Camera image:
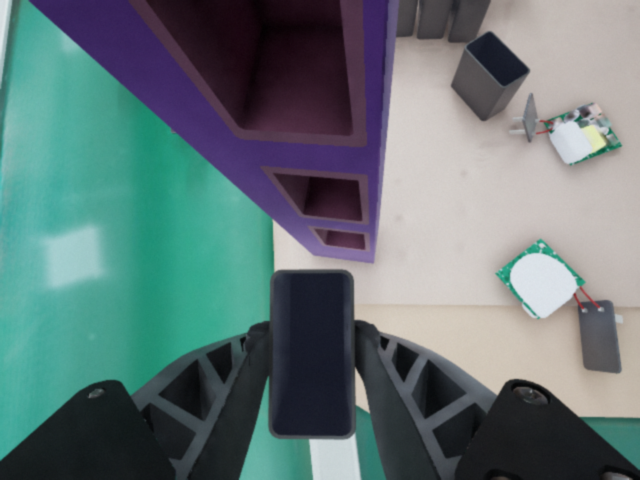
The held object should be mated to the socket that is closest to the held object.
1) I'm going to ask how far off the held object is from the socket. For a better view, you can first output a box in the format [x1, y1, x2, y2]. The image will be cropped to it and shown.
[170, 110, 520, 460]
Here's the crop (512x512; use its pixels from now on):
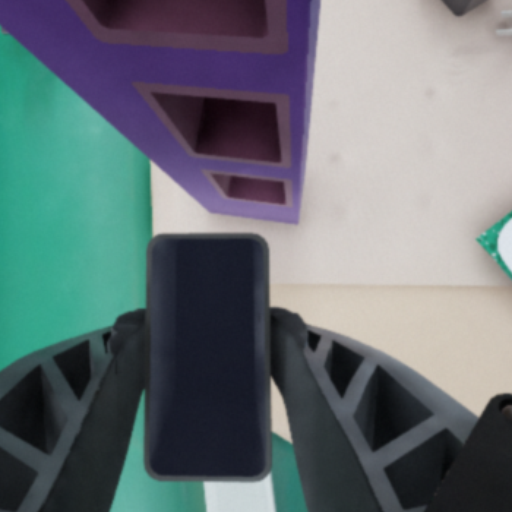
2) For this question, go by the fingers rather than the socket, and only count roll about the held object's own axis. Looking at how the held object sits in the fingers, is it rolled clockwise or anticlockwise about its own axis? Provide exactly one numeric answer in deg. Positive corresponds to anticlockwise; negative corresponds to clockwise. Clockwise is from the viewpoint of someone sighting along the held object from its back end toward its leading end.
1
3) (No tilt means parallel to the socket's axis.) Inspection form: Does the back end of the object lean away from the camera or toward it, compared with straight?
The back end leans 5° away from the camera.
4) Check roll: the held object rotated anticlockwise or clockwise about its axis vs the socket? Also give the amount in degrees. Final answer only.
clockwise, 8 degrees
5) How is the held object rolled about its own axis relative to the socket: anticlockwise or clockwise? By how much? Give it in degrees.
clockwise, 8 degrees
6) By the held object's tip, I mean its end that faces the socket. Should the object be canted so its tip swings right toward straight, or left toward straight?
Right
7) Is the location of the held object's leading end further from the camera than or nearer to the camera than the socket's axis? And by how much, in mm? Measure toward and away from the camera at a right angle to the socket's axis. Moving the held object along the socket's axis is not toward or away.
further, 3.3 mm
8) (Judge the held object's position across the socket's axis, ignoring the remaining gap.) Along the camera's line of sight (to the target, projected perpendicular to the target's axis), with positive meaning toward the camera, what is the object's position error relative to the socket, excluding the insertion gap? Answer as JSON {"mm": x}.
{"mm": -3.3}
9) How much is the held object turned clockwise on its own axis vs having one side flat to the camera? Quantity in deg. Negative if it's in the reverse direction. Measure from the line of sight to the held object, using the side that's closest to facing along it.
-2
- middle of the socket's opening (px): [226, 133]
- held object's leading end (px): [211, 233]
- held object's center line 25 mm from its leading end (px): [212, 322]
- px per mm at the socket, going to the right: 3.4
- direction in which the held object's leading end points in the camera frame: [0.00, -0.99, 0.10]
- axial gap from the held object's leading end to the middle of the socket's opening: 29.2 mm
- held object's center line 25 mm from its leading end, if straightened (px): [197, 322]
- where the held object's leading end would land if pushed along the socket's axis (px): [227, 137]
